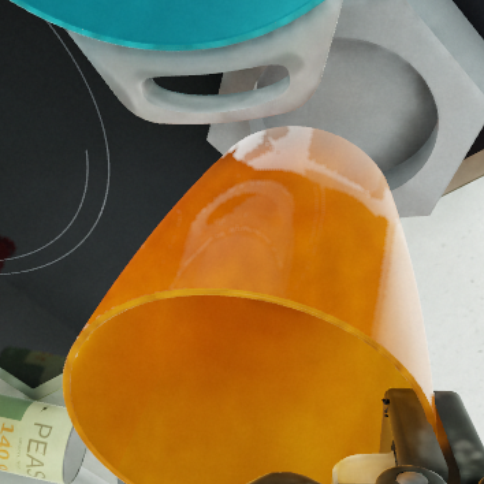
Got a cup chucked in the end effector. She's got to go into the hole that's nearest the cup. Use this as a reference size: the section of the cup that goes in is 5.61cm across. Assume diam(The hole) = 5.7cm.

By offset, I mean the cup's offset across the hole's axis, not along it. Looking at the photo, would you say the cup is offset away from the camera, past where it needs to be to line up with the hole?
Yes
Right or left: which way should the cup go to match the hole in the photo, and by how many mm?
Right, 6 mm
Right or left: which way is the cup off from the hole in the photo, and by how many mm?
Left, 6 mm
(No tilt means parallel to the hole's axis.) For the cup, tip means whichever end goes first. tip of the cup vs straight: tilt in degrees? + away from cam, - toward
+5°
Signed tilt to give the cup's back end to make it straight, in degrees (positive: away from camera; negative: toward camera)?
+5°
